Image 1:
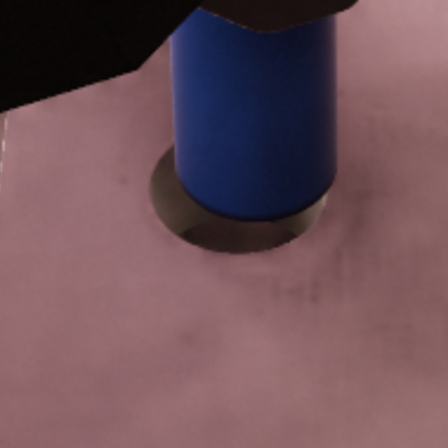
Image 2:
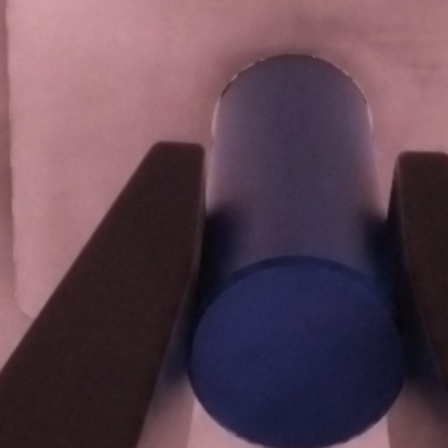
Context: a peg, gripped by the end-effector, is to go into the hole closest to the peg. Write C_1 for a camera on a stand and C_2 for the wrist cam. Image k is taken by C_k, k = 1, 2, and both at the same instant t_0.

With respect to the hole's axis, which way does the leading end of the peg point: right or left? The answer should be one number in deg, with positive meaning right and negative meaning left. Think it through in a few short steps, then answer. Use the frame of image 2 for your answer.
Leading end at [292, 126]
50 mm back along its center line: [296, 359]
If it were straight, that would be at [289, 342]
The difference has a component of 6.8 px right
At about 14.13 px/mm, that's 6.8 / 14.13 = 0.5 mm
Its back end leans asin(0.5 / 50) = 1° that way, so its leading end points left
Answer: -1
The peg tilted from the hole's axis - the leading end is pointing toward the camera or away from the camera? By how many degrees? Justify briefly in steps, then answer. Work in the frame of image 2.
Leading end at [292, 126]
50 mm back along its center line: [296, 359]
If it were straight, that would be at [289, 342]
The difference has a component of 17.7 px away from the camera
At about 12.62 px/mm, that's 17.7 / 12.62 = 1.4 mm
Its back end leans asin(1.4 / 50) = 2° that way, so its leading end points toward the camera
Answer: 2° toward
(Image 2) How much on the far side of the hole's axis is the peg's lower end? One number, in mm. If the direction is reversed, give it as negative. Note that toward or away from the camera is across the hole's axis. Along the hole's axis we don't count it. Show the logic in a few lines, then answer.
Image 2: leading end at [292, 126], hole at [292, 133]
Image 1: leading end at [256, 165], hole at [238, 187]
Let g be the gap along the axis, d the offset away from image 2's camera, and s the offset to the right in image 2
s ≈ 0.0 mm
In image 2 it looks -0.7 mm out along the axis: 0.31 g + 0.95 d = -0.7
In image 1 it looks 2.2 mm out along the axis: 0.68 g - 0.73 s = 2.2
Solving: g = 3.2 mm, d = -1.8 mm
Answer: -1.8
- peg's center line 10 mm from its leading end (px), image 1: [254, 95]
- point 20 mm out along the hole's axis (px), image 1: [239, 44]
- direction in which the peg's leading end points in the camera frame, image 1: [0.01, 0.68, 0.73]
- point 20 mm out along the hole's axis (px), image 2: [291, 199]
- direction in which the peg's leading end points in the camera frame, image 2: [0.04, -0.40, 0.92]
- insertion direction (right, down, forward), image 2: [0.05, -0.37, 0.93]
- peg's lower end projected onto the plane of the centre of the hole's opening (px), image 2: [292, 117]
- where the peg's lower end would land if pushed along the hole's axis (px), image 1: [256, 188]
